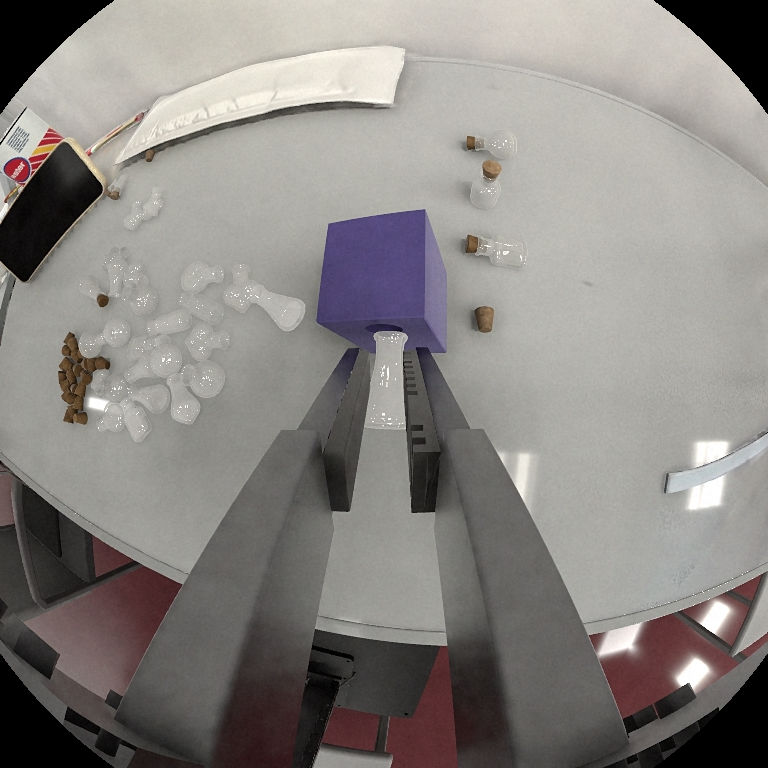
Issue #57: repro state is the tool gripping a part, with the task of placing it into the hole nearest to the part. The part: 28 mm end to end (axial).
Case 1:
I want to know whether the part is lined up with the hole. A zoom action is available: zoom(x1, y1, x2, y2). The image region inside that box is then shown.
zoom(310, 270, 470, 430)
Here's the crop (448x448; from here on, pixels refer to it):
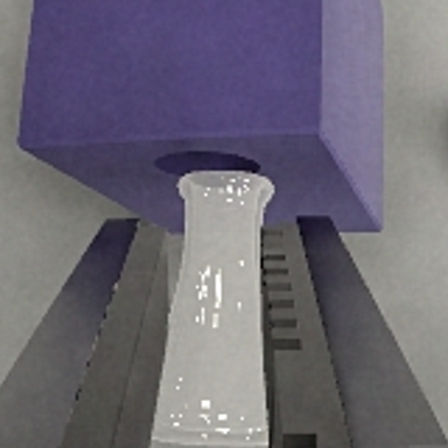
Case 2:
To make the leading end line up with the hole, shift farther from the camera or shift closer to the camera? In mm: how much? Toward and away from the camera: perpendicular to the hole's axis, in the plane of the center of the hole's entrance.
4 mm farther
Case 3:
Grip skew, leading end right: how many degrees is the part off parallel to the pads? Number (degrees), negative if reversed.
3
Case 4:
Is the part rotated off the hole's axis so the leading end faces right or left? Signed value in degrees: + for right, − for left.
0
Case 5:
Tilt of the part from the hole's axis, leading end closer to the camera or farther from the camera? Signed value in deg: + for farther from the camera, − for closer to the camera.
0
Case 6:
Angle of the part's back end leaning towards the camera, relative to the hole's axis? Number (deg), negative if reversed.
0
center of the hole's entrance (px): (206, 166)
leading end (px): (226, 179)
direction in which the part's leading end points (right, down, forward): [0.05, -0.99, 0.10]
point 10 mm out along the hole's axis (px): (202, 252)
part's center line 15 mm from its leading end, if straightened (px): (219, 317)
